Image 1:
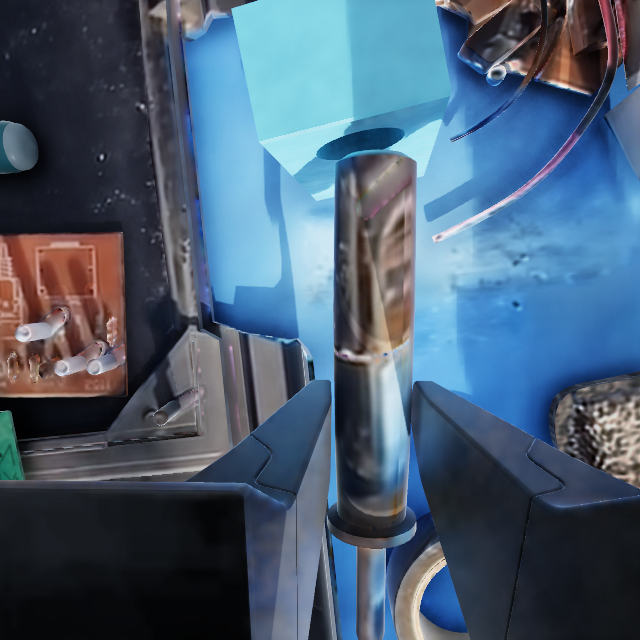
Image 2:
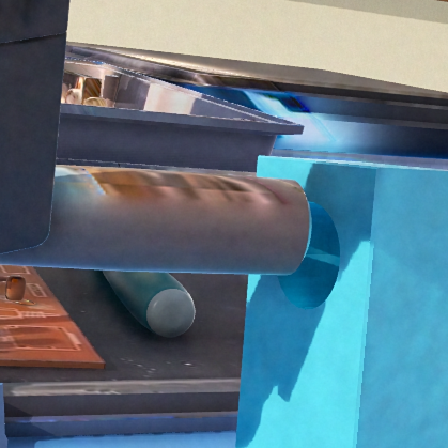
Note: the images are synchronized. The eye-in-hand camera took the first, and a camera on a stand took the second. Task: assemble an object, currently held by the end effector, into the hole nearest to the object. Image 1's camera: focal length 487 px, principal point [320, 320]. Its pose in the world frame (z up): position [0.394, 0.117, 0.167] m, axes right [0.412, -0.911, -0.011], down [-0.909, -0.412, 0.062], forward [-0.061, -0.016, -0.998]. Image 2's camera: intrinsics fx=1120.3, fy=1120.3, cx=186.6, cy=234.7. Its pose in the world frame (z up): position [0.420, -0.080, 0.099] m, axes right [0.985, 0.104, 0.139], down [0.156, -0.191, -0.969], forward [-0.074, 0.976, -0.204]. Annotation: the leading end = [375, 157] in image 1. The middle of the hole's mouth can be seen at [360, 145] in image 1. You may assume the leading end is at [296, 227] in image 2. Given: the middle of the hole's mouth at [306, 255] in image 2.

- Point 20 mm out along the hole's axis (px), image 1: [377, 234]
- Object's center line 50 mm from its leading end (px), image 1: [372, 391]
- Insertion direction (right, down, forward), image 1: [-0.20, -0.98, -0.06]
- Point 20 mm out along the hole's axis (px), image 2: [214, 254]
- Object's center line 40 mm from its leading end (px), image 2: [78, 217]
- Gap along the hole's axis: 5 mm
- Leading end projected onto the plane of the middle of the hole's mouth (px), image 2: [317, 228]
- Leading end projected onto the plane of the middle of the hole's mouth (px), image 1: [371, 135]
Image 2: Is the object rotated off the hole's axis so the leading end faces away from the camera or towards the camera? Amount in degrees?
Towards, 12°
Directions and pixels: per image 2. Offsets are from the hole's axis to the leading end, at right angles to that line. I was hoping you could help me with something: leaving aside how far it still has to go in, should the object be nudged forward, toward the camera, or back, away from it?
back
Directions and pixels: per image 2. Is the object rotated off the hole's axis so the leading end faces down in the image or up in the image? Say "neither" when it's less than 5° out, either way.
neither
